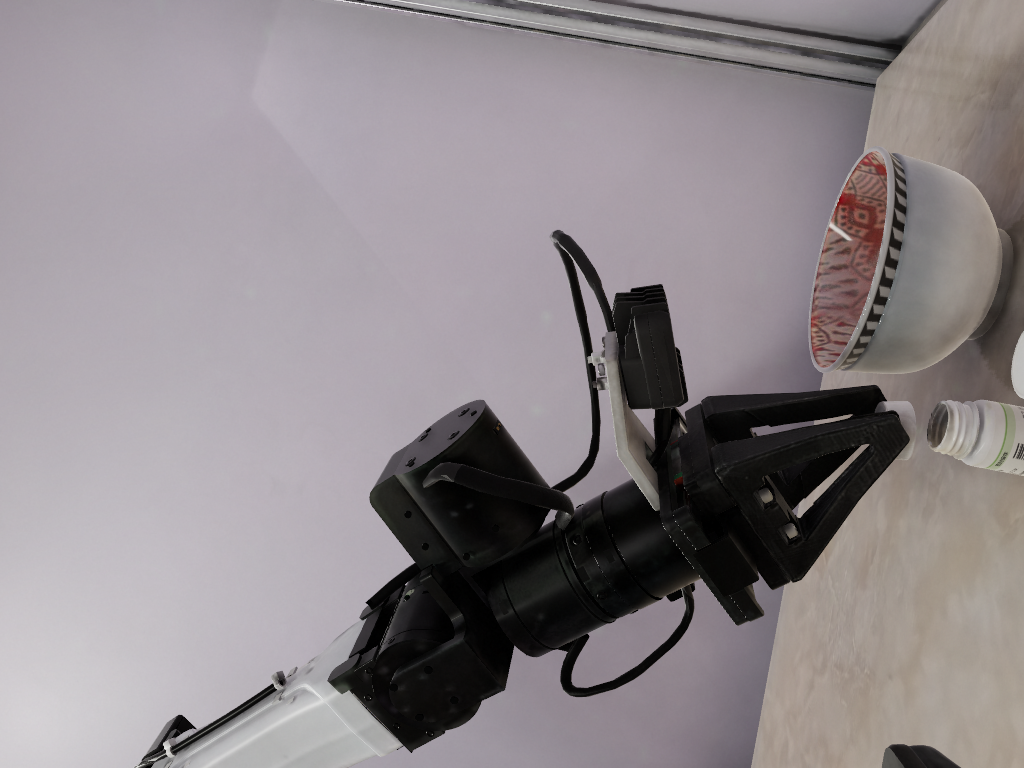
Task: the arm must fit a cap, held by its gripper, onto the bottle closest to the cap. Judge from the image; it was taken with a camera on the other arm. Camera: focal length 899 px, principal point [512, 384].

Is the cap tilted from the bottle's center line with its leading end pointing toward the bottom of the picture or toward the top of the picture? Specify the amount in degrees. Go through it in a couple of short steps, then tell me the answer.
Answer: Leading end at [906, 430]
10 mm back along its center line: [883, 429]
If it were straight, that would be at [884, 426]
The difference has a component of 3.6 px toward the bottom of the picture
At about 2.25 px/mm, that's 3.6 / 2.25 = 1.6 mm
Its tail end leans asin(1.6 / 10) = 9° that way, so its leading end points toward the top of the picture
Final answer: up, 9 degrees
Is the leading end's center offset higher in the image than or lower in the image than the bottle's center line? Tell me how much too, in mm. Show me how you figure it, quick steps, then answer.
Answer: Leading end at [906, 430], bottle at [937, 425]
Gap along the axis ≈ 9.4 mm
Pushed straight on, it lands at [928, 434]
Its miss has a component of 10.7 px toward the bottom of the picture
Scale that way ≈ 2.29 px/mm
Offset = 10.7 / 2.29 = 4.7 mm
Final answer: lower, 4.7 mm
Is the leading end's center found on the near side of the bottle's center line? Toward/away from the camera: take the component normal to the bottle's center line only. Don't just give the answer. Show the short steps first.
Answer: Leading end at [906, 430], bottle at [937, 425]
Gap along the axis ≈ 9.4 mm
Pushed straight on, it lands at [928, 434]
Its miss has a component of 7.3 px to the far side
Scale that way ≈ 0.91 px/mm
Offset = 7.3 / 0.91 = 8.0 mm
Final answer: no
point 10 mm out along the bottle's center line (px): [914, 421]
